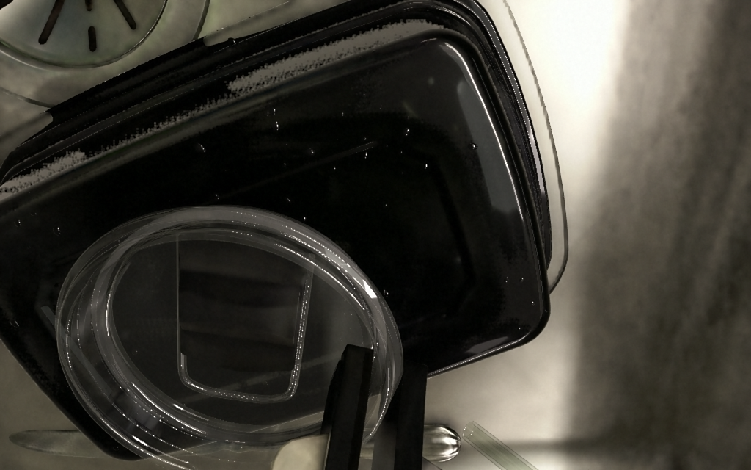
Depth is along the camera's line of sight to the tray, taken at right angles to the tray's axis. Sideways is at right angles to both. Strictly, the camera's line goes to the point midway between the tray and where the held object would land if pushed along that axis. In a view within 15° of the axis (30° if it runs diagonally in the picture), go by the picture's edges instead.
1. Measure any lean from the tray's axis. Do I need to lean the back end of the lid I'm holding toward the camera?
Yes.
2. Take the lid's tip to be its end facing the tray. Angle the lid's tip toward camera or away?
away
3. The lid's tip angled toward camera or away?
toward
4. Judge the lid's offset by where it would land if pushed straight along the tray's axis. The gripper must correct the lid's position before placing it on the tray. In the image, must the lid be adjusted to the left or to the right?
To the left
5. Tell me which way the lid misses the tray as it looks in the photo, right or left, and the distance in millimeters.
Right, 1 millimeter
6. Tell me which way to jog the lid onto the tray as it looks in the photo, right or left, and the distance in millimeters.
Left, 1 millimeter
